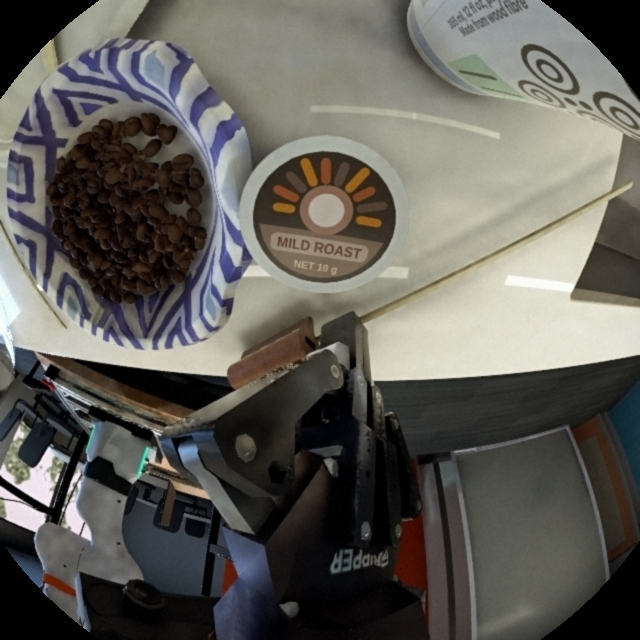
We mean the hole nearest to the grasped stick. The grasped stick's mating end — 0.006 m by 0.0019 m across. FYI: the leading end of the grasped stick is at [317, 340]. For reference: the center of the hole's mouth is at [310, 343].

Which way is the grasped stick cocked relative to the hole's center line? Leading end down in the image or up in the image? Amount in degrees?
1° up

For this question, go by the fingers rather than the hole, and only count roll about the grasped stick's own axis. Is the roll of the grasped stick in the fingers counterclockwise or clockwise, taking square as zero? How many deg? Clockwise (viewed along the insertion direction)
Can't tell exactly from this view: somewhere between 9° clockwise and 36° counterclockwise. I'd look again from closer, or from another side.

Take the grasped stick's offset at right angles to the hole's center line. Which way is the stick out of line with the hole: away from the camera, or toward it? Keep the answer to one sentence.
It is out of line away from the camera.

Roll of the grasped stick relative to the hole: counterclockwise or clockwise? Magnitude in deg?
Unclear from this view: probably between 3° counterclockwise and 48° counterclockwise. A closer look or another angle would help.

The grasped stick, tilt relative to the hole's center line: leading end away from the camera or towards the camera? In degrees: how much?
1° away

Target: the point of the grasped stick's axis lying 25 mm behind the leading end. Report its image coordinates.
[355, 322]

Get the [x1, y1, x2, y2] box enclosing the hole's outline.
[305, 335, 315, 351]

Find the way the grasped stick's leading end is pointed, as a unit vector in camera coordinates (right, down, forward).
[-0.81, 0.41, 0.41]

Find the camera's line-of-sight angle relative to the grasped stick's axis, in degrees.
63

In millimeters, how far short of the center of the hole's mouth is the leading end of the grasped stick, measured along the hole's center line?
0.2 mm

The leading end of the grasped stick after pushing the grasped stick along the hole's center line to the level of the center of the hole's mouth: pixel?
[317, 340]

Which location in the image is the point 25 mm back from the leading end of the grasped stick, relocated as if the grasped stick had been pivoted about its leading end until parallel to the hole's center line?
[355, 321]

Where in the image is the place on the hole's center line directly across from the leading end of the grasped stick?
[310, 342]
